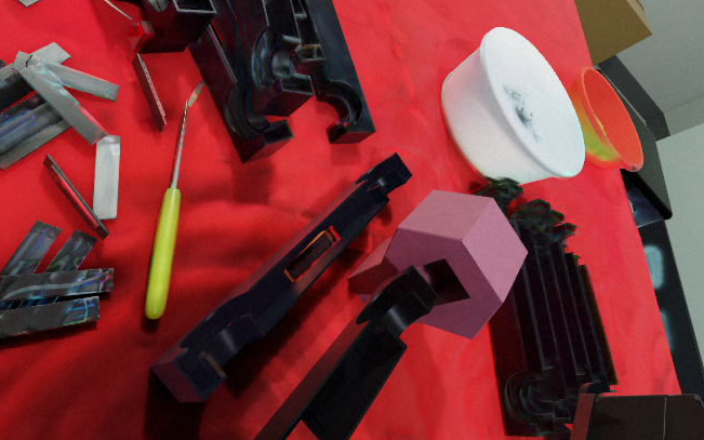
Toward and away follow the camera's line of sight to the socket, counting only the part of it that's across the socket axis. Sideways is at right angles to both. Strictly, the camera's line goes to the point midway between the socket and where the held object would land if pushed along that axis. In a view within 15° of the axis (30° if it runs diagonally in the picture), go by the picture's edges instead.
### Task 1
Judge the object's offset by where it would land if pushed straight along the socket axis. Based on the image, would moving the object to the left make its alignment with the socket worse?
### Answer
Yes
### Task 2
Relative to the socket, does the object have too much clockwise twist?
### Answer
No.
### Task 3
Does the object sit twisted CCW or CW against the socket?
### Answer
It sits twisted 9.4° CCW.
